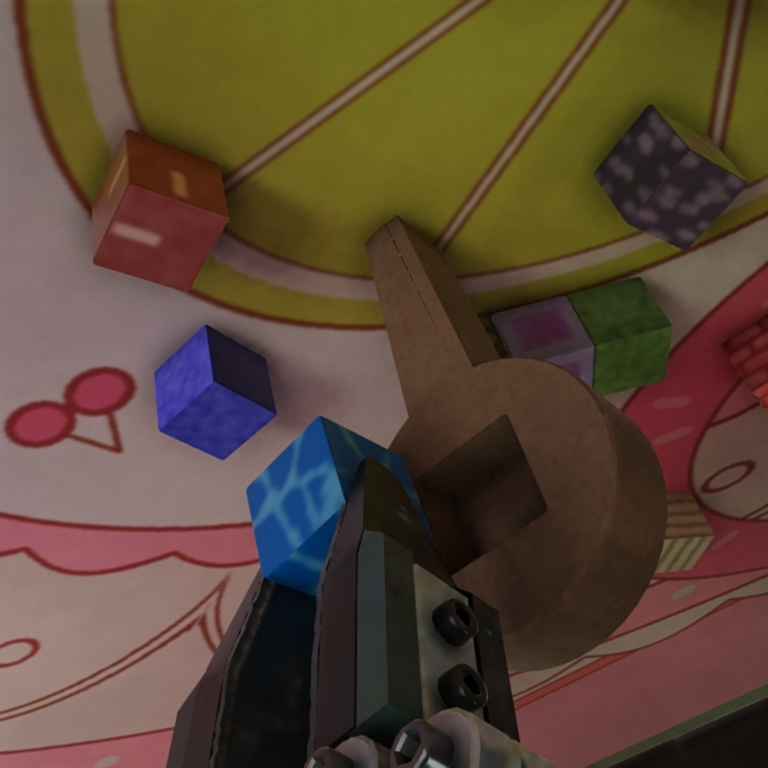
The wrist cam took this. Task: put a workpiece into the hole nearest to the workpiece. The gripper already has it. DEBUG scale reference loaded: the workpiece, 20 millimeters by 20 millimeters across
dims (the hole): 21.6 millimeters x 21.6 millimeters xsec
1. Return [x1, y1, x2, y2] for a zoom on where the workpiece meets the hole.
[200, 318, 650, 768]
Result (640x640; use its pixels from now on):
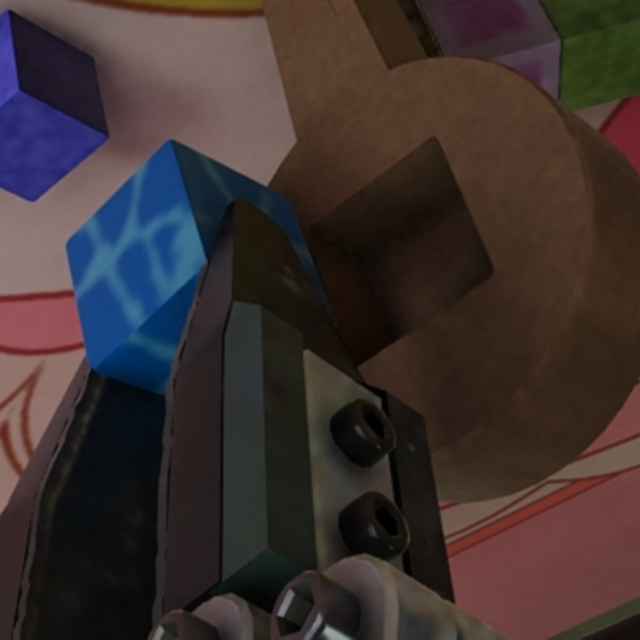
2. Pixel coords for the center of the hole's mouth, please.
(394, 249)
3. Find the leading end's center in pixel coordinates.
(256, 306)
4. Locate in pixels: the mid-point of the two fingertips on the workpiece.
(196, 263)
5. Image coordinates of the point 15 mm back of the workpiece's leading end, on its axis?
(162, 266)
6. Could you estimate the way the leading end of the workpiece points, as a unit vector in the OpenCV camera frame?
[0.70, 0.40, 0.59]
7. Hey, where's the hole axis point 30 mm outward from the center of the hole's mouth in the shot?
(226, 155)
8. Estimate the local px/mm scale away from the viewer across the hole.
6.3
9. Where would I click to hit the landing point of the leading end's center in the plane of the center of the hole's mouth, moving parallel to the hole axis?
(300, 326)
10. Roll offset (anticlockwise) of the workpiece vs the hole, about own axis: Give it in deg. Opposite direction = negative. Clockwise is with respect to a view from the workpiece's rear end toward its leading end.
+4
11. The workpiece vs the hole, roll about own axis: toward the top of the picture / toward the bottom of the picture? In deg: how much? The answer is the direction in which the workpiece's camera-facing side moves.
Up, 4°
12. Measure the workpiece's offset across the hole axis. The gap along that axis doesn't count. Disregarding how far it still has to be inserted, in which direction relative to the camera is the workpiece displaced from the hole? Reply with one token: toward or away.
away
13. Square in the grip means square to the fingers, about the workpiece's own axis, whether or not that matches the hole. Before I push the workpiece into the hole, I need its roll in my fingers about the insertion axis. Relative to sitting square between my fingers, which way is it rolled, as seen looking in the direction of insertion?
Counterclockwise
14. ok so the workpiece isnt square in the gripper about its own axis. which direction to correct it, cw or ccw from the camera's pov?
cw
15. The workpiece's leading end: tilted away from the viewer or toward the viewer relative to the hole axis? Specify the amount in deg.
Toward, 4°
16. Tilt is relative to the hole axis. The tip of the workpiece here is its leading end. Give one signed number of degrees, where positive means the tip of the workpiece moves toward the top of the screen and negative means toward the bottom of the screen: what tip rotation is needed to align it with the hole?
-2
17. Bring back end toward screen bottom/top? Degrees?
Toward screen top, 2°
